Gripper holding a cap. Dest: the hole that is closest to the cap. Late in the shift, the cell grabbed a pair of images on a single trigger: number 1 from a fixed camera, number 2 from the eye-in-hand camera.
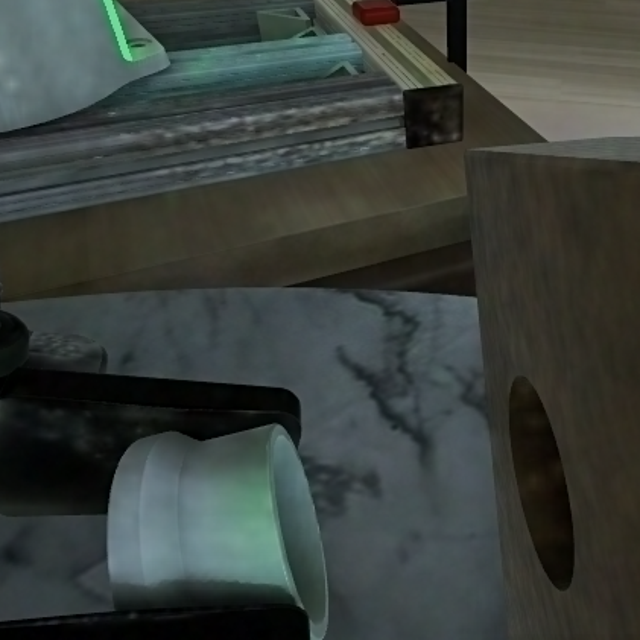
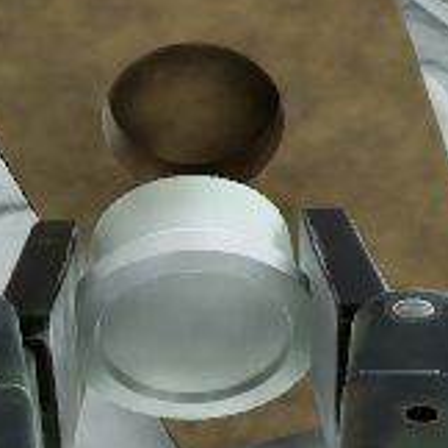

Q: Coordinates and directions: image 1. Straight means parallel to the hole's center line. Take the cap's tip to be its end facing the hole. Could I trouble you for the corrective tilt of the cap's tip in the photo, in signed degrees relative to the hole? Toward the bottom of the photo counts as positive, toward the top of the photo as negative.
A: +5°

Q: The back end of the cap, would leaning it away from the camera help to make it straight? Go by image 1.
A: No
